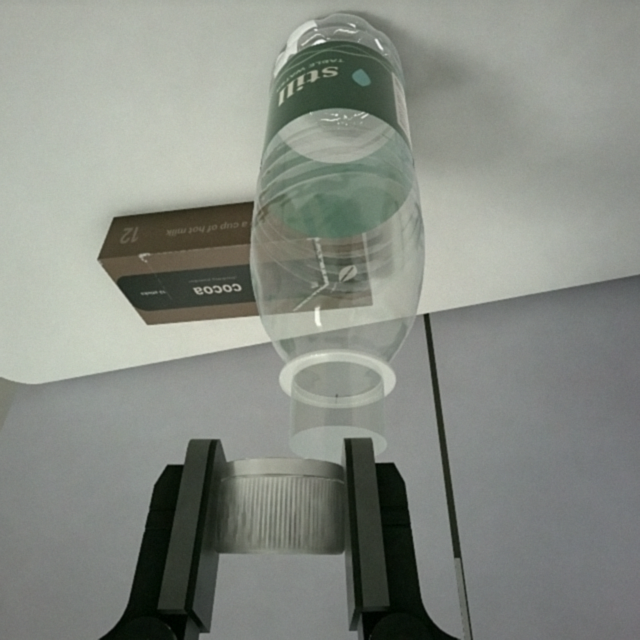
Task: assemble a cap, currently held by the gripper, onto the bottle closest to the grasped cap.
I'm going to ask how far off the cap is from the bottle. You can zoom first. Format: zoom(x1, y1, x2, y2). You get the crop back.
zoom(190, 300, 510, 620)
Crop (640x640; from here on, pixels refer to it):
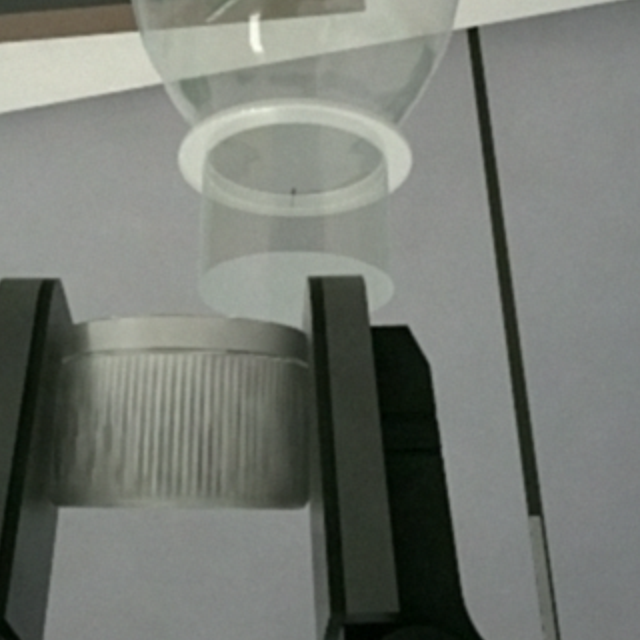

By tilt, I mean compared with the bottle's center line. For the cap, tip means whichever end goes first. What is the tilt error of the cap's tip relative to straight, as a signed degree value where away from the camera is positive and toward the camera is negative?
-10°

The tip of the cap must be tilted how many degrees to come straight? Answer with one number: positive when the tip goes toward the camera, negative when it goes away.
-10°
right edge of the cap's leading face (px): (308, 336)
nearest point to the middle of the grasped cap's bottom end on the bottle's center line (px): (295, 339)

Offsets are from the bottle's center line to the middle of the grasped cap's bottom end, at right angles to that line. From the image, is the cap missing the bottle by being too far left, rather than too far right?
Yes
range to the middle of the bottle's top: 13.6 cm

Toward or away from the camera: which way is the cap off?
Toward the camera

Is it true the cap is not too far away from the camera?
Yes
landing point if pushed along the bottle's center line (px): (189, 286)
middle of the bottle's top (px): (295, 291)
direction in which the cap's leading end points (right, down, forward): [0.01, -0.91, 0.42]
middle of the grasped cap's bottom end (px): (187, 334)
